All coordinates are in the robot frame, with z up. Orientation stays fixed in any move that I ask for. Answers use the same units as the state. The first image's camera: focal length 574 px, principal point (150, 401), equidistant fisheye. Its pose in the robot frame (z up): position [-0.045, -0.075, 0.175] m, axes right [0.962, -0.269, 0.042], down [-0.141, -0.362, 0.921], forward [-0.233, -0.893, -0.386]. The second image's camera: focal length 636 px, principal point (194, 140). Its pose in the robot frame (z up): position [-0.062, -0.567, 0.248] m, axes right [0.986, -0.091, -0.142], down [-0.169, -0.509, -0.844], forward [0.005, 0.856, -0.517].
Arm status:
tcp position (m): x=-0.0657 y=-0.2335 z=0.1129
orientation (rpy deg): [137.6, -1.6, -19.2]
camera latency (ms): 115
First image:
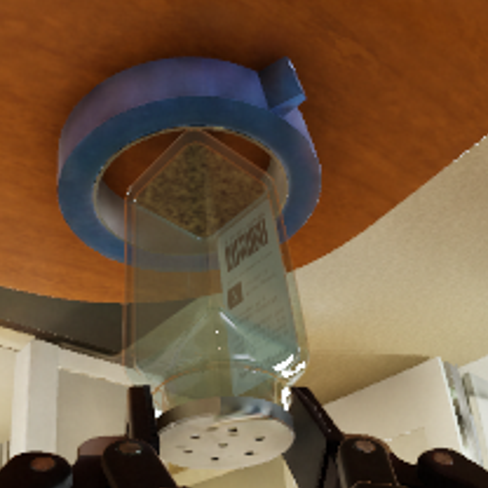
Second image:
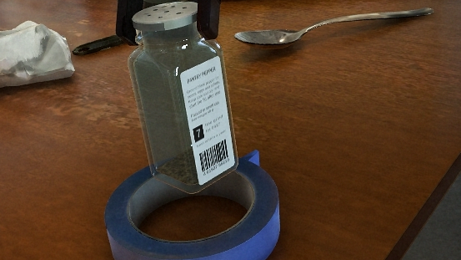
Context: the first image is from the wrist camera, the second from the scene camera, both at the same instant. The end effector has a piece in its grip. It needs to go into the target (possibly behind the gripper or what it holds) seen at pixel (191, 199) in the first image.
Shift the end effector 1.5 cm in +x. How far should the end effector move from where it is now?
x=0.0150 y=0.0000 z=0.0000
